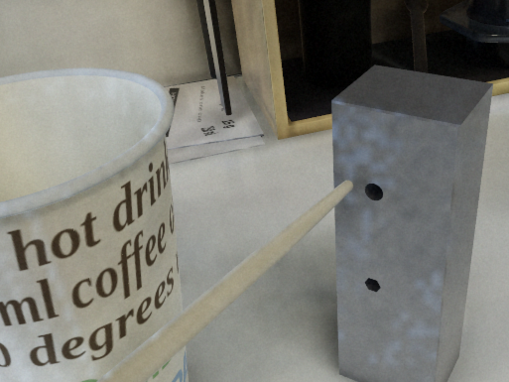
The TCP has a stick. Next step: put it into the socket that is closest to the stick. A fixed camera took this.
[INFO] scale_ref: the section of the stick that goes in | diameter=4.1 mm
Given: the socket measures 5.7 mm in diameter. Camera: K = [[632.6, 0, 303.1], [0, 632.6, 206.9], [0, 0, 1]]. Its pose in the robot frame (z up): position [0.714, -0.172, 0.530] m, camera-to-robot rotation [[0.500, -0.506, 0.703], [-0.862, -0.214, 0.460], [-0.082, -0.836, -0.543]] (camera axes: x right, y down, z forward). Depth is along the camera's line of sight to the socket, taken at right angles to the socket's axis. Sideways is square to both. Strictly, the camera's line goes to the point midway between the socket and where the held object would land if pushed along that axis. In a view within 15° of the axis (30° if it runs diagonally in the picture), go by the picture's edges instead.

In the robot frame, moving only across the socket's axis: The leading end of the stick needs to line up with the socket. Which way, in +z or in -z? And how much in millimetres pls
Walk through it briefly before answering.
Move right ≈ 6.8 mm, along [0.00, -0.81, -0.59]
Move away from the camera ≈ -1.9 mm, along [0.00, 0.59, -0.81]
z: 6.8 × -0.59 + -1.9 × -0.81 = -2.5 mm
=> -z, 2.5 mm

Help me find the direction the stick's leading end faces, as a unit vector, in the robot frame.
[0.98, 0.08, -0.19]

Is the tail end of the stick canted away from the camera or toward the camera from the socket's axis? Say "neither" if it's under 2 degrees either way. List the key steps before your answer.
If it were straight, the stick would be seen about 41° from end-on
It's seen about 30° from end-on
Its tail end leans 41 - 30 = 11° toward the camera, so its leading end points away from the camera
=> Toward

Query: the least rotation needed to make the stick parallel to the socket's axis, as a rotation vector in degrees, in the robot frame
[0, -11, -5]
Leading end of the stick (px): (348, 185)
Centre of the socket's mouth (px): (373, 192)
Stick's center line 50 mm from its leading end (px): (264, 258)
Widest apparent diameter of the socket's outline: 20 px
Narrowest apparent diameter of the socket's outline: 15 px
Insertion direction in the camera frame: [0.50, -0.51, 0.70]
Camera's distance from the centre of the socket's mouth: 18.3 cm
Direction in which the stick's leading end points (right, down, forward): [0.43, -0.35, 0.83]
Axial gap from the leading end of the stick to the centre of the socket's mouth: 2.9 mm
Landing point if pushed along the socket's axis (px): (353, 180)
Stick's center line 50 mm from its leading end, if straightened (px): (251, 289)
